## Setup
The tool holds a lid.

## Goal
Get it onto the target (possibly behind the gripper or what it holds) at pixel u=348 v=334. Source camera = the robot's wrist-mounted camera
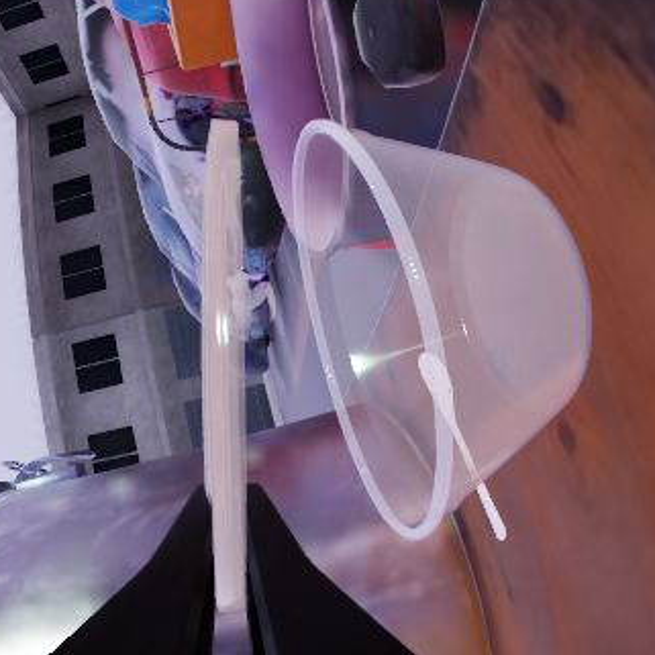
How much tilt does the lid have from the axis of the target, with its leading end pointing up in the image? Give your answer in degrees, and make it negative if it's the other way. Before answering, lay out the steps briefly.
Leading end at (240, 365)
10 mm back along its center line: (206, 365)
If it were straight, that would be at (207, 373)
The difference has a component of 7.4 px up in the image
At about 3.32 px/mm, that's 7.4 / 3.32 = 2.2 mm
Its tail end leans asin(2.2 / 10) = 13° that way, so its leading end points down in the image
=> -13

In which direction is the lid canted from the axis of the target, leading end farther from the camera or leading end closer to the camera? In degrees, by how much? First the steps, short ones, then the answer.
If it were straight, the lid would be seen about 89° from end-on
It's seen about 89° from end-on
Its tail end leans 89 - 89 = 0°
=> 0°
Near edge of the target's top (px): (421, 315)
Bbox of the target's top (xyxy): [291, 121, 439, 541]
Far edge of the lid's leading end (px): (238, 365)
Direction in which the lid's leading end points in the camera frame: [1.00, -0.01, 0.01]
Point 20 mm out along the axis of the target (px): (291, 348)
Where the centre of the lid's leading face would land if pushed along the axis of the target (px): (359, 335)
